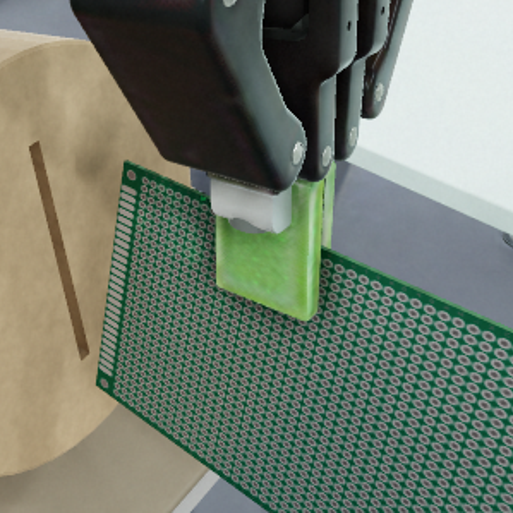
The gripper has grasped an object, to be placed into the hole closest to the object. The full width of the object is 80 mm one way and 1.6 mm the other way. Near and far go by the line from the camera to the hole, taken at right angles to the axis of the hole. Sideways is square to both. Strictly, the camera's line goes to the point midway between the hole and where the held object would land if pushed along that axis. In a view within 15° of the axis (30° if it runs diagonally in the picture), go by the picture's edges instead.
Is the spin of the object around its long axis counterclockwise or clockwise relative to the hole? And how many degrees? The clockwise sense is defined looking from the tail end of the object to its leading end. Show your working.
Across its leading end, its midline runs from [96, 384] to [125, 160]
Matched to the hole, that would run from [113, 368] to [107, 172]
So it's rolled about 13° clockwise
=> 13 deg clockwise
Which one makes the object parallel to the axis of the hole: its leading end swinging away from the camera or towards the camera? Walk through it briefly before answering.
If it were straight, the object would be seen about 54° from end-on
It's seen about 65° from end-on
Its tail end leans 65 - 54 = 11° away from the camera, so its leading end points towards the camera
=> away
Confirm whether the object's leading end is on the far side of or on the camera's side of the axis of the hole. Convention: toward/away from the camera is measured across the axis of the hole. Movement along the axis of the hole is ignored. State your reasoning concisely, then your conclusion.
Leading end at [110, 278], hole at [60, 255]
Gap along the axis ≈ 19.7 mm
Pushed straight in, it lands at [63, 255]
Its miss has a component of 3.0 px away from the camera
Scale that way ≈ 2.04 px/mm
Offset = 3.0 / 2.04 = 1.5 mm
=> far side
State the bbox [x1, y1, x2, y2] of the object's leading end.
[95, 159, 126, 385]
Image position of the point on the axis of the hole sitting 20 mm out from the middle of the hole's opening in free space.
[108, 278]
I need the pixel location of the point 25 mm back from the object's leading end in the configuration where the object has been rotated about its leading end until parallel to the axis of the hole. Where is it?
[180, 311]
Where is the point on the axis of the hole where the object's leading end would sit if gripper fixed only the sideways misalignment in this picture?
[107, 277]
